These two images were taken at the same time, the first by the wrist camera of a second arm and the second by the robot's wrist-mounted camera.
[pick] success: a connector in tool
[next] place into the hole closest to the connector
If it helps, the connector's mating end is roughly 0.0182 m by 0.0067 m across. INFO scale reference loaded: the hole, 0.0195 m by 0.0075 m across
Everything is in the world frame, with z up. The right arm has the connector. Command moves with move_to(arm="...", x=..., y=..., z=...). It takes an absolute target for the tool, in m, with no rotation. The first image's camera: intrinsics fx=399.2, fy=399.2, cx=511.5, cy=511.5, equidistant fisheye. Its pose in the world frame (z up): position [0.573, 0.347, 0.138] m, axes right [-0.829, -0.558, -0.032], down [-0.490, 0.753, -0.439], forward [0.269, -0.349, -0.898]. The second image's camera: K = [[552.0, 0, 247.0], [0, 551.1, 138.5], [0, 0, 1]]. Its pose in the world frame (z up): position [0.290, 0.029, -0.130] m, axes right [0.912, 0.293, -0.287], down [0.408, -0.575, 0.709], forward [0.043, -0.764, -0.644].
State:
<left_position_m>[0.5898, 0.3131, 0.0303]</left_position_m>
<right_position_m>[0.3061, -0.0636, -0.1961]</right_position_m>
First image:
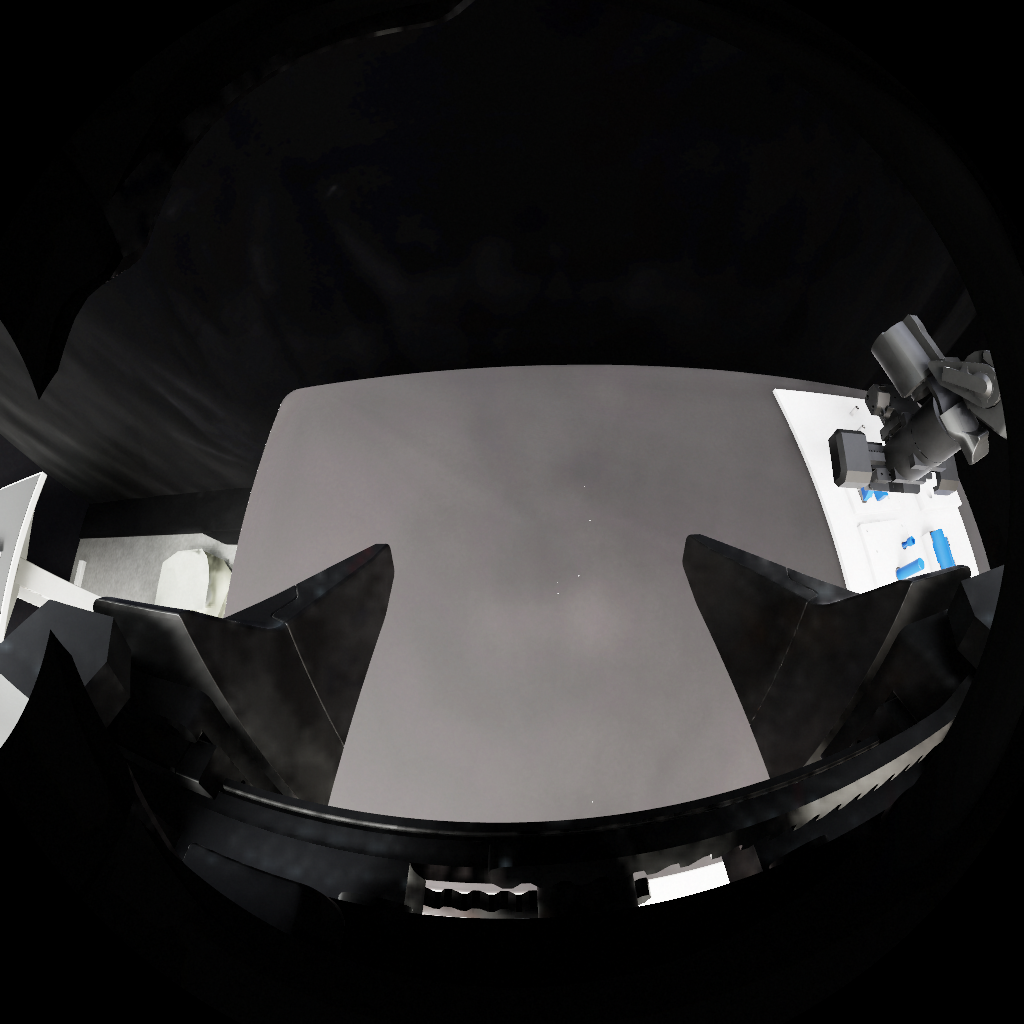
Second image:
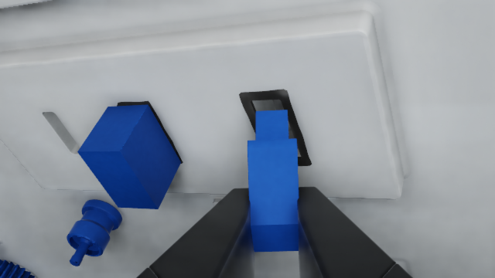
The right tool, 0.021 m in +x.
move_to(arm="right", x=0.3271, y=-0.0636, z=-0.1961)

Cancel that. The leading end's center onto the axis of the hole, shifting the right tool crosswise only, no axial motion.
move_to(arm="right", x=0.3066, y=-0.0663, z=-0.1961)
